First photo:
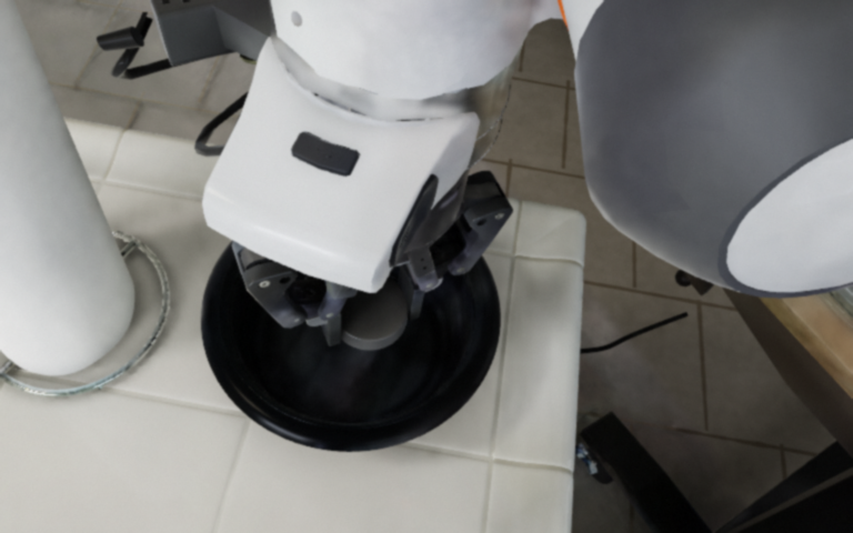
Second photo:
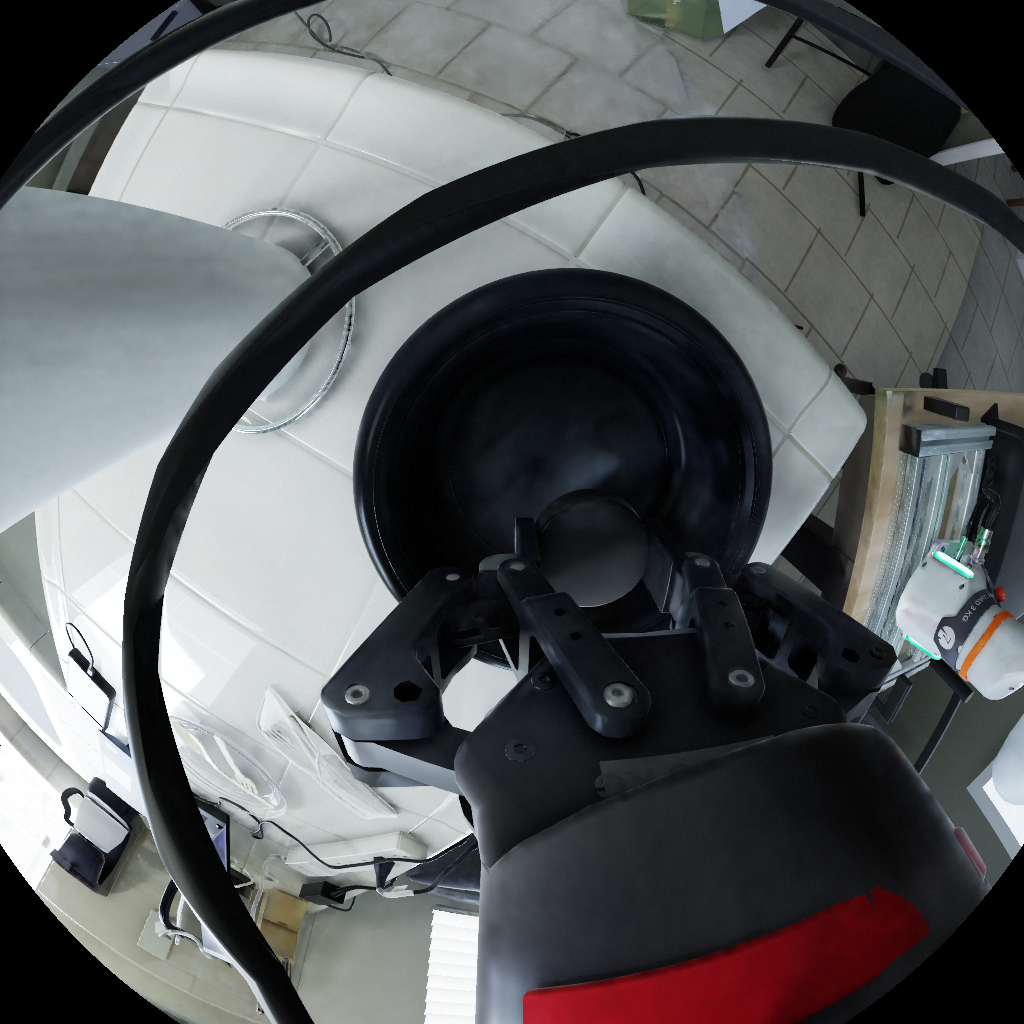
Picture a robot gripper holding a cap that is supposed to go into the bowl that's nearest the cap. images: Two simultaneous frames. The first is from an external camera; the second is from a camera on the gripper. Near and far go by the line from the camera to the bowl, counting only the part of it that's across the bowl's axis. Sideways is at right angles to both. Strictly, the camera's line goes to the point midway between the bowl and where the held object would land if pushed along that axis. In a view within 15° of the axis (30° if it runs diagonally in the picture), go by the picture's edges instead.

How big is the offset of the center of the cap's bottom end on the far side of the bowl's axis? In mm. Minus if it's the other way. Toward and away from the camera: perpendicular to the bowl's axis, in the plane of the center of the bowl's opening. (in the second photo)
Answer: 15

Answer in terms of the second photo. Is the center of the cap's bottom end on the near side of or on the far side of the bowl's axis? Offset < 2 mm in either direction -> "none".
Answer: Far side
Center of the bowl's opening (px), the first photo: [352, 301]
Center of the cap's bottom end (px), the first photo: [369, 316]
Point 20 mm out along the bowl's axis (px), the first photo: [353, 284]
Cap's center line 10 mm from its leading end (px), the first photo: [369, 308]
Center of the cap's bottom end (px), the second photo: [587, 542]
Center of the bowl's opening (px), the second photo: [575, 505]
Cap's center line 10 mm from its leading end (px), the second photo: [591, 554]
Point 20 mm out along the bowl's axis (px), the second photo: [583, 526]
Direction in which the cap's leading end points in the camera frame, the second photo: [0.00, -0.37, 0.93]
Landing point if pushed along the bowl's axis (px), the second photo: [586, 539]
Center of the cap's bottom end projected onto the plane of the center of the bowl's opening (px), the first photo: [369, 318]
